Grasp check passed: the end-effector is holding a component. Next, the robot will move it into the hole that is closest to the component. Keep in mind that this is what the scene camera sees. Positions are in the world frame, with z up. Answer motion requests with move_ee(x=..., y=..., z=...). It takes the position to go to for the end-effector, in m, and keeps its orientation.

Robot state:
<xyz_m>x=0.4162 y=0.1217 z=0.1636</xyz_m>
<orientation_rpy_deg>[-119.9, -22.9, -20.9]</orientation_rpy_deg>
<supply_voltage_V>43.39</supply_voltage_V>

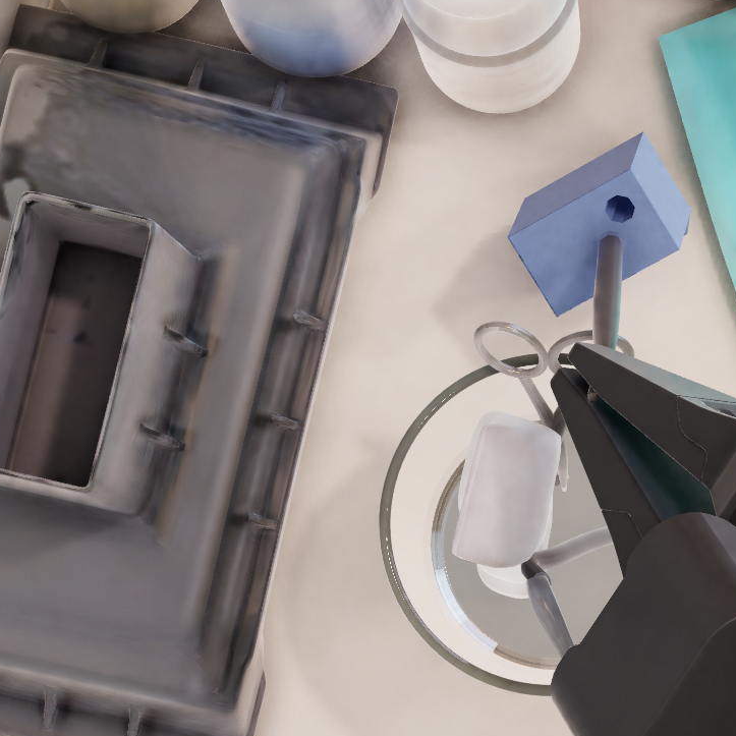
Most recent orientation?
[-119.9, -22.9, -20.9]
